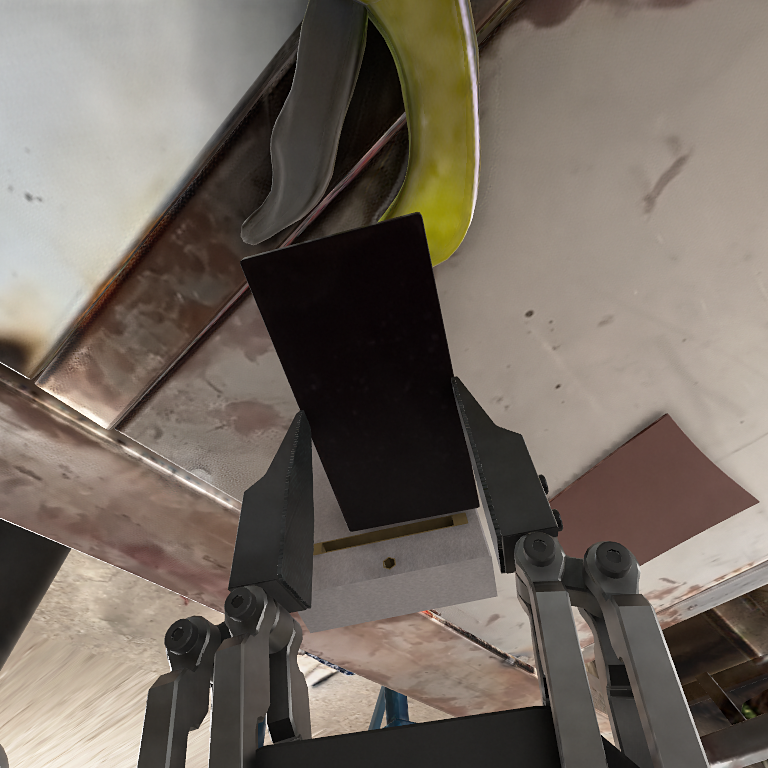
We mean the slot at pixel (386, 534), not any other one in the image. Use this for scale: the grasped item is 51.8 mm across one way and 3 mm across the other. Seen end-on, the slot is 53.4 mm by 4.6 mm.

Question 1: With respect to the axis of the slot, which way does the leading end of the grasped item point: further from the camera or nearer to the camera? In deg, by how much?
nearer, 4°
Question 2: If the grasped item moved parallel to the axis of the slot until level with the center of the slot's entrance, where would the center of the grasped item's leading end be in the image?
[416, 525]
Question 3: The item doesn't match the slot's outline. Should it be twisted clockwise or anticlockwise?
anticlockwise
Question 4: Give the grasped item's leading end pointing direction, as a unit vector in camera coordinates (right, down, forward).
[0.24, 0.84, 0.49]
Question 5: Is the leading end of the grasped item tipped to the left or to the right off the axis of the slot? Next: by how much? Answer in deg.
0°
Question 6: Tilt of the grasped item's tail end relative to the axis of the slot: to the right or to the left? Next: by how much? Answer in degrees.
0°
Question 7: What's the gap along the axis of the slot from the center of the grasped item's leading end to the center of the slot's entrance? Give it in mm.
4.8 mm
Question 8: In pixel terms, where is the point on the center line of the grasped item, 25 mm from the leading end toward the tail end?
[399, 470]
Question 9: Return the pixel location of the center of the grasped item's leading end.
[413, 517]
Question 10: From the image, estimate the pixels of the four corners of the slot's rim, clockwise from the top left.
[321, 543], [451, 515], [454, 525], [321, 552]
